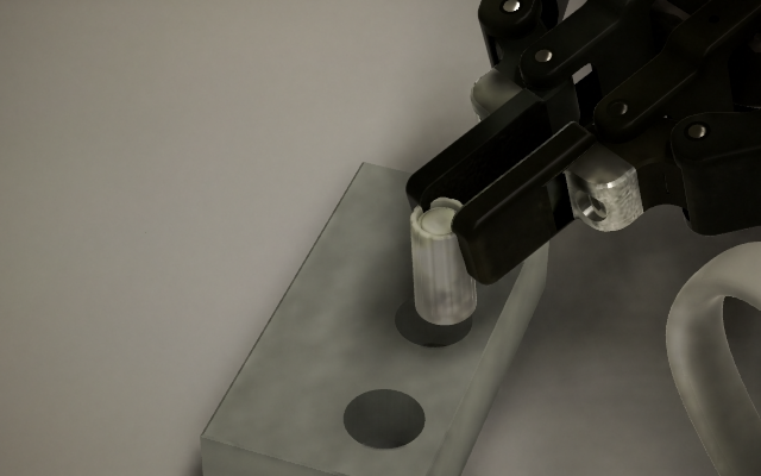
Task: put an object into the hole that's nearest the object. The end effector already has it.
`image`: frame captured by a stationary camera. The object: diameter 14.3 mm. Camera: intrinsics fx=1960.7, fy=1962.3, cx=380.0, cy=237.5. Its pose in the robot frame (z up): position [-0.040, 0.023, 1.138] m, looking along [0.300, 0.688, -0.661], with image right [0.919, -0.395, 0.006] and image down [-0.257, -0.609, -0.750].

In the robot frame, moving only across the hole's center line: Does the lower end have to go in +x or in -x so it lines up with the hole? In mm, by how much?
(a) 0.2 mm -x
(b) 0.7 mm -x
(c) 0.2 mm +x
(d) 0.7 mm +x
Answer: d
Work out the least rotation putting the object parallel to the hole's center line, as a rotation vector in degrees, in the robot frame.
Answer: [-2, 5, 0]
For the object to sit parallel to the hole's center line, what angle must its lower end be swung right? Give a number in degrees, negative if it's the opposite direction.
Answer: -4.1
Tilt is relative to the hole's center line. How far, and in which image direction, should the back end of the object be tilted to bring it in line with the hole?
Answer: 4.1° to the right
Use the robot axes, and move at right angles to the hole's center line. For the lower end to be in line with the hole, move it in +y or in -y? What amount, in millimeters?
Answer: +y, 7.6 mm
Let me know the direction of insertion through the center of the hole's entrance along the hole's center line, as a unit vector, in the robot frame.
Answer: [0.00, 0.00, -1.00]
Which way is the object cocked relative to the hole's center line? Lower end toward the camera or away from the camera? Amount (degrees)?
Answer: away, 3.9°
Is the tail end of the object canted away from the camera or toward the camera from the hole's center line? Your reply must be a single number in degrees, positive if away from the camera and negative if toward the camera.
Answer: -3.9
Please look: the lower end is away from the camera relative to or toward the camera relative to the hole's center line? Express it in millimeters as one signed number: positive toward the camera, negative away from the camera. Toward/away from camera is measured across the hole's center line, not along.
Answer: 7.1
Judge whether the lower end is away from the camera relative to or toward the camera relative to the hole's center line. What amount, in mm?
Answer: toward, 7.1 mm
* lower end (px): (445, 303)
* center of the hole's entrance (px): (433, 320)
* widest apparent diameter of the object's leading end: 62 px
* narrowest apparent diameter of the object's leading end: 45 px
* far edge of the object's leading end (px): (446, 280)
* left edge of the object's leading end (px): (415, 303)
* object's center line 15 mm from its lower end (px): (442, 257)
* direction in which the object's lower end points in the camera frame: [0.07, 0.70, 0.71]
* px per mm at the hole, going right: 4.2
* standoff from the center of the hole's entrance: 12.3 mm
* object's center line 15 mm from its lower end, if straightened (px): (447, 254)
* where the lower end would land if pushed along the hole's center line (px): (444, 341)
